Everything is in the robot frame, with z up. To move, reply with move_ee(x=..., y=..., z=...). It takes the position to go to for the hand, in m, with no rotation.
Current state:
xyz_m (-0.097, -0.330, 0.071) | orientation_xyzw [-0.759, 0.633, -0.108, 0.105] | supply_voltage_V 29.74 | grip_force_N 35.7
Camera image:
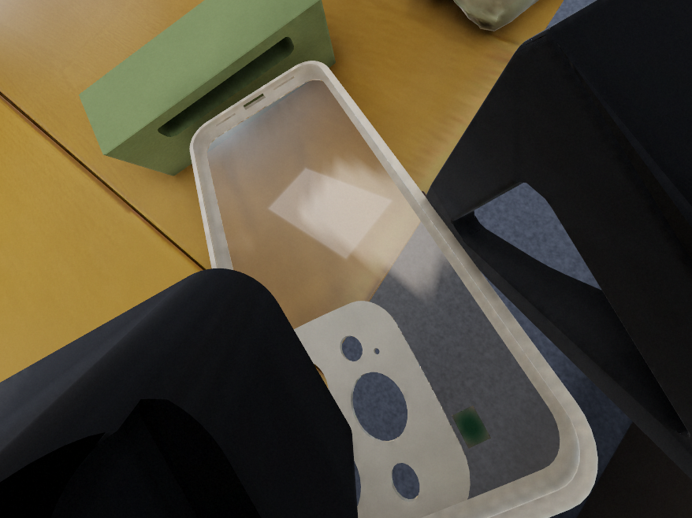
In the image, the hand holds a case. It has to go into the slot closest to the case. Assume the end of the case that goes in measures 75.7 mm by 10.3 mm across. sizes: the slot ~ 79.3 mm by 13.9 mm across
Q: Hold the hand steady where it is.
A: move_ee(x=-0.097, y=-0.330, z=0.071)
